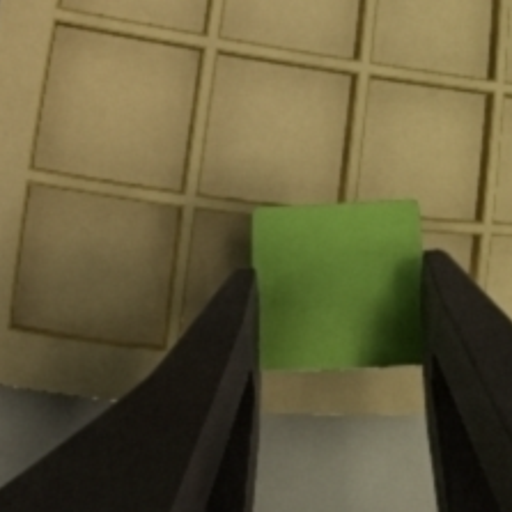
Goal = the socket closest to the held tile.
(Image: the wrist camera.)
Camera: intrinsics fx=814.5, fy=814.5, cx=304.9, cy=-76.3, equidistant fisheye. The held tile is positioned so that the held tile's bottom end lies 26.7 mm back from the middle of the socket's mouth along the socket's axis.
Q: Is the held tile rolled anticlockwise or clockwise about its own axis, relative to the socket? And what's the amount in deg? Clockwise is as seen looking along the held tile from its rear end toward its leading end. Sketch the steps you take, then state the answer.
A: Across its leading end, its midline runs from (255, 290) to (423, 283)
Matched to the socket, that would run from (256, 281) to (423, 292)
So it's rolled about 7° anticlockwise
Final answer: Anticlockwise, 7°
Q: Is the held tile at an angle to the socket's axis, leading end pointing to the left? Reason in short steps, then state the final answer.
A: Leading end at (339, 288)
10 mm back along its center line: (334, 279)
If it were straight, that would be at (362, 299)
The difference has a component of 25.5 px to the left
At about 6.91 px/mm, that's 25.5 / 6.91 = 3.7 mm
Its rear end leans asin(3.7 / 10) = 22° that way, so its leading end points to the right
Final answer: No
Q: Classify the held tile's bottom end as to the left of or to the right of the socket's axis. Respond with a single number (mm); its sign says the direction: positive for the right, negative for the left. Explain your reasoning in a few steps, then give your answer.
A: Leading end at (339, 288), socket at (261, 288)
Gap along the axis ≈ 26.7 mm
Pushed straight in, it lands at (290, 265)
Its miss has a component of 28.8 px to the right
Scale that way ≈ 5.44 px/mm
Offset = 28.8 / 5.44 = 5.3 mm
Final answer: 5.3
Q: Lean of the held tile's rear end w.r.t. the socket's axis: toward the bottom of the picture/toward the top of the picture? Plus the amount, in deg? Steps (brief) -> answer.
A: Leading end at (339, 288)
10 mm back along its center line: (334, 279)
If it were straight, that would be at (362, 299)
The difference has a component of 20.5 px toward the top of the picture
At about 6.98 px/mm, that's 20.5 / 6.98 = 2.9 mm
Its rear end leans asin(2.9 / 10) = 17° that way, so its leading end points toward the bottom of the picture
Final answer: Up, 17°
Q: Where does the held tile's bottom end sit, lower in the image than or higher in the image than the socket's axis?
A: Higher
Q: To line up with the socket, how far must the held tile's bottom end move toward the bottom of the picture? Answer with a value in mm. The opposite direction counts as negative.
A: 4.1
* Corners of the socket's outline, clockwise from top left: (196, 209), (340, 225), (324, 360), (178, 350)
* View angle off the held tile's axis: 8°
